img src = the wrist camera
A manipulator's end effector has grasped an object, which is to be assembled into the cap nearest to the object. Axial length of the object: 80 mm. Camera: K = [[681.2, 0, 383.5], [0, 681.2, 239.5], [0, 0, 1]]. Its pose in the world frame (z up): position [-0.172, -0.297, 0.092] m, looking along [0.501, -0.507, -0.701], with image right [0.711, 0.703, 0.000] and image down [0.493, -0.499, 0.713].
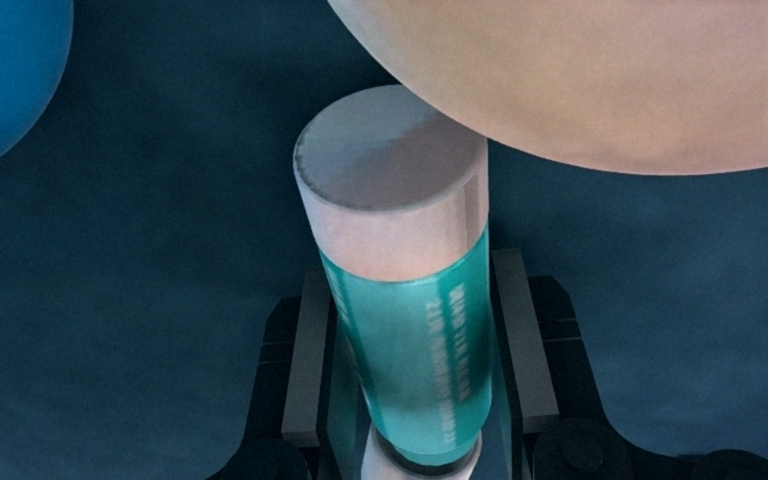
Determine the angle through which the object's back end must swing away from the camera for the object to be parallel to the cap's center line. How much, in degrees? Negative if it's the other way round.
8.1

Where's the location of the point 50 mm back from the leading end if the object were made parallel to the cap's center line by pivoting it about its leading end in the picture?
(484, 264)

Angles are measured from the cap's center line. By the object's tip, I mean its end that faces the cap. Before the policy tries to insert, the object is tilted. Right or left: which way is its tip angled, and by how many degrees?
Right, 12.2 degrees

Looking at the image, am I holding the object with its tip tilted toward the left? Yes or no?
No

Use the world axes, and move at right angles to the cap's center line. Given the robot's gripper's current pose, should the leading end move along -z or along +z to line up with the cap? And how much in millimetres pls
-z, 2 mm

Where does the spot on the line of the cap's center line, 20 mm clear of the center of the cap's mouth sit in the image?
(443, 381)

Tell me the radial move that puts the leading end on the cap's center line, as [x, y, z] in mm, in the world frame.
[0.2, 0.2, -2.3]

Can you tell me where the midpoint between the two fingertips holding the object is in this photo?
(418, 317)

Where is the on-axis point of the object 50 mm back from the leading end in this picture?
(410, 279)

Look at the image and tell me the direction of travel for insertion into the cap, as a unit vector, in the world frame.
[0.61, -0.79, 0.00]

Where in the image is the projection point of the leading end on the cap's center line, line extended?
(433, 410)

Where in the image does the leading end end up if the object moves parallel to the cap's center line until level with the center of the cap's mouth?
(426, 438)

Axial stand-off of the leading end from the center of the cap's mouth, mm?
9 mm

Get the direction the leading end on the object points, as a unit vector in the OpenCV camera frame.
[0.13, 0.65, 0.75]

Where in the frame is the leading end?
(432, 419)

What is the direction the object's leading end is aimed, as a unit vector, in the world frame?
[0.79, -0.61, -0.06]

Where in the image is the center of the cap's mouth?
(427, 429)

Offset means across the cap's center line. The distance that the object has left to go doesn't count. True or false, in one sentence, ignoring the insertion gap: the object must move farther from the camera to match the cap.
True, it must move farther from the camera.
